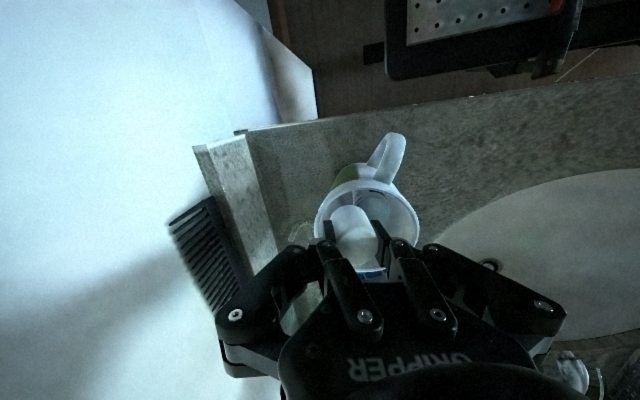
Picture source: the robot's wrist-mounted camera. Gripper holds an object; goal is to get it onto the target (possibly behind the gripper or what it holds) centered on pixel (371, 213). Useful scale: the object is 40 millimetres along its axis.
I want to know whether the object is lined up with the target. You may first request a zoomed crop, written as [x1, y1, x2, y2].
[290, 160, 430, 300]
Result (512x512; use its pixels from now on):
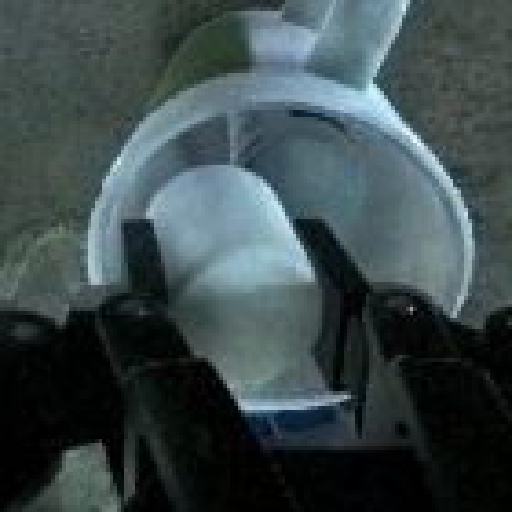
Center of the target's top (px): (297,195)
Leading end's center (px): (212,227)
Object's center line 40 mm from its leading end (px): (242,323)
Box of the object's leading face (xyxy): [142, 164, 281, 286]
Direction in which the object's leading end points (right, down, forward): [-0.02, -0.37, 0.93]
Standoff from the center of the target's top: 16.6 mm
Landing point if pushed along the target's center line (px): (212,194)
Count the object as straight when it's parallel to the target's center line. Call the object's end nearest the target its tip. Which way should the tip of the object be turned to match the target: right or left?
Right
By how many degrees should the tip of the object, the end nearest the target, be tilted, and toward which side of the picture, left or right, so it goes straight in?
10° to the right
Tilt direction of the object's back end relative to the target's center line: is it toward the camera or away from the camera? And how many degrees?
Toward, 2°
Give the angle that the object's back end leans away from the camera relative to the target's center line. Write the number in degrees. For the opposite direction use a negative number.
-2
